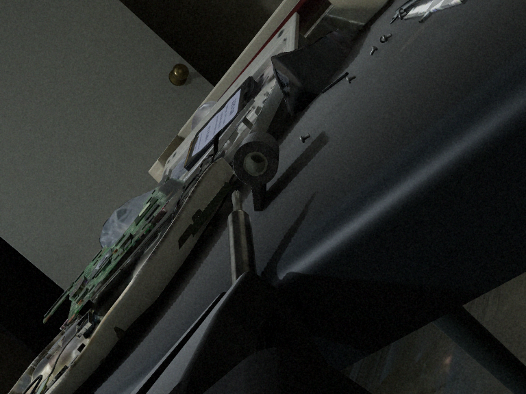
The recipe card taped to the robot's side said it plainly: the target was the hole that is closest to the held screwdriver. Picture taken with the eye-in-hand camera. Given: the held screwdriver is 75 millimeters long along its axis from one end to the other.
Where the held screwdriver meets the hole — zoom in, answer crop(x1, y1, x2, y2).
crop(210, 130, 340, 260)
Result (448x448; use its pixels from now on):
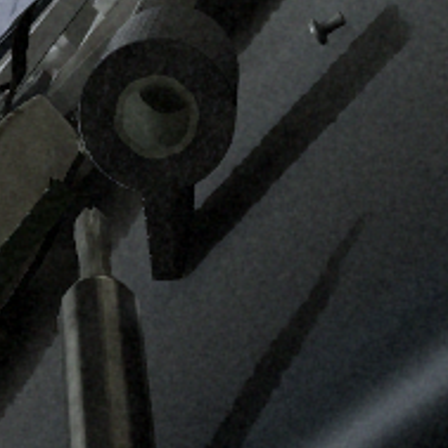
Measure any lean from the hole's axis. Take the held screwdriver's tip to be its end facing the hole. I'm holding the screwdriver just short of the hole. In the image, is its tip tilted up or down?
Up
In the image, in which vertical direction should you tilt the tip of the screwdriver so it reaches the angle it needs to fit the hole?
Down
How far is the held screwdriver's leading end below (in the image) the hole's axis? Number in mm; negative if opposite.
0.0
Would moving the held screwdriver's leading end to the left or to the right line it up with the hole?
right
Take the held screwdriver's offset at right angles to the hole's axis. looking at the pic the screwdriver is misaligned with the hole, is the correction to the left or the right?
to the right
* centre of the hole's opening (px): x=156, y=116
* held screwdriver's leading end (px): x=90, y=212
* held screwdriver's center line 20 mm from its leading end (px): x=102, y=346
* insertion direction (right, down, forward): [0.03, -0.19, 0.98]
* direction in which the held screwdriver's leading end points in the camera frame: [-0.08, -0.57, 0.82]
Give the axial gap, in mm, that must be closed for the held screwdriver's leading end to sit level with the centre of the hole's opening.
Hard to tell when looking along the axis: roughly 42 to 70 mm. A side view would help.
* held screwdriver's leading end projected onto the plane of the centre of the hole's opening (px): x=131, y=116
